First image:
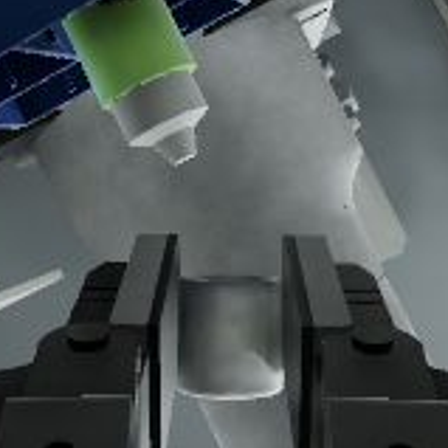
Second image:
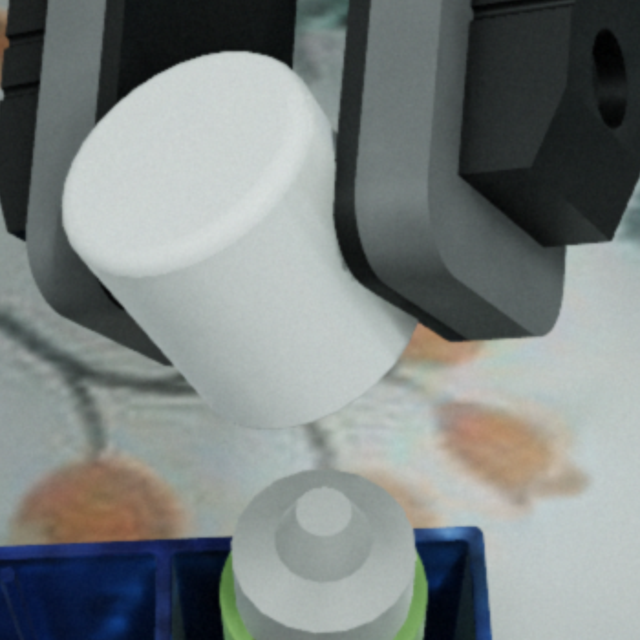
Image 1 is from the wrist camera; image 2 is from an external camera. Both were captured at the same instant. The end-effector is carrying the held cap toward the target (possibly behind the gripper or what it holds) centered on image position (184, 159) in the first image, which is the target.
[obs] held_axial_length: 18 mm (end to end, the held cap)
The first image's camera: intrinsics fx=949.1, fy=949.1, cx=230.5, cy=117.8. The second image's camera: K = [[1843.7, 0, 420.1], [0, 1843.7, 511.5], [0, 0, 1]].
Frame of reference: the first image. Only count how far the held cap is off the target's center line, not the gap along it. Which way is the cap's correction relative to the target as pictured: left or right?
Right
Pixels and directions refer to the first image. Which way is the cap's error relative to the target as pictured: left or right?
Left
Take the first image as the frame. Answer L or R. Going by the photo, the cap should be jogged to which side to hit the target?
R
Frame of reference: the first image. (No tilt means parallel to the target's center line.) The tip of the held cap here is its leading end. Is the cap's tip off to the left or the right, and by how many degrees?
The right, 27°
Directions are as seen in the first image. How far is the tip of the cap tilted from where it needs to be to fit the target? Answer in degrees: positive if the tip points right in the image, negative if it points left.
+27°
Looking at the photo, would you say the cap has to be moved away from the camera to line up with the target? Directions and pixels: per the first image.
Yes
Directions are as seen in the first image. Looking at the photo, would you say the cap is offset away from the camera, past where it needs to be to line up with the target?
No
